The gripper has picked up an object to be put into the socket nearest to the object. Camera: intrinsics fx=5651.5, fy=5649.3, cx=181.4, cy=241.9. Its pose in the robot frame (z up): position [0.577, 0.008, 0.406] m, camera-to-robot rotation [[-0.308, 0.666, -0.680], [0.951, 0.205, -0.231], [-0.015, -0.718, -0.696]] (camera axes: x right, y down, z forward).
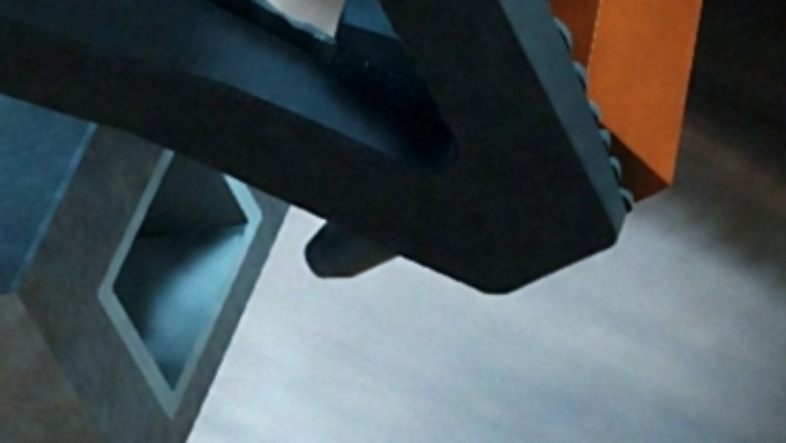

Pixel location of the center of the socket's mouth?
[181, 254]
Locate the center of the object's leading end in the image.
[329, 199]
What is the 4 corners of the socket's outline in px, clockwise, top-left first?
[190, 116], [249, 221], [172, 393], [111, 287]
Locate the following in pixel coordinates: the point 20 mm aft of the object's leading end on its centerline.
[500, 118]
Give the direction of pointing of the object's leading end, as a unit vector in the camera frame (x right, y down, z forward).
[-0.72, 0.34, 0.60]
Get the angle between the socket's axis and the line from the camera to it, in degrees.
60
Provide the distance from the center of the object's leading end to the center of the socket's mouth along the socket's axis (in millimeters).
17
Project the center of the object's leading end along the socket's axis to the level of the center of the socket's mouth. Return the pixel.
[164, 222]
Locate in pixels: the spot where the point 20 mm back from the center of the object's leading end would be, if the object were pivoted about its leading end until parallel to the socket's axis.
[530, 170]
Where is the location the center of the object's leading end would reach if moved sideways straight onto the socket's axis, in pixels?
[346, 231]
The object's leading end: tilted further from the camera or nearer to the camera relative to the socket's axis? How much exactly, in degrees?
8 degrees further
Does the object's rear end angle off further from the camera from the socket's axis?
no
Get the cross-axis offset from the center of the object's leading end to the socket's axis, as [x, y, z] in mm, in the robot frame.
[0.1, 1.6, -3.4]
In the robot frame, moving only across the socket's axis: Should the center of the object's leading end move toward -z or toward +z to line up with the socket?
-z
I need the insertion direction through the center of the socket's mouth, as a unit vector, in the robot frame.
[0.00, -0.90, -0.43]
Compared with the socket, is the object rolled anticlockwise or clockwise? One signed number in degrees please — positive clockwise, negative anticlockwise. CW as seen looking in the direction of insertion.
-8
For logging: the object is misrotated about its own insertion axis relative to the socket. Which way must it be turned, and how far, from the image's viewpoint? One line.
clockwise 8 degrees
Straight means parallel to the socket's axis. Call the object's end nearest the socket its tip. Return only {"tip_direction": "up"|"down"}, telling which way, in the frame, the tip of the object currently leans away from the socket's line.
{"tip_direction": "down"}
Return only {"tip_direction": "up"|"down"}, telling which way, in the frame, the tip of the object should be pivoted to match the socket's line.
{"tip_direction": "up"}
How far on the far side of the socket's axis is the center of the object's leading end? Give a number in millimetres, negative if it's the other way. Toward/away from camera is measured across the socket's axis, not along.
-2
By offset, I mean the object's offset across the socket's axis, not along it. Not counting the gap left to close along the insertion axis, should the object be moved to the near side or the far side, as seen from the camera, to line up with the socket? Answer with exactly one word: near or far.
far
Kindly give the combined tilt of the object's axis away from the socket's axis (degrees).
16
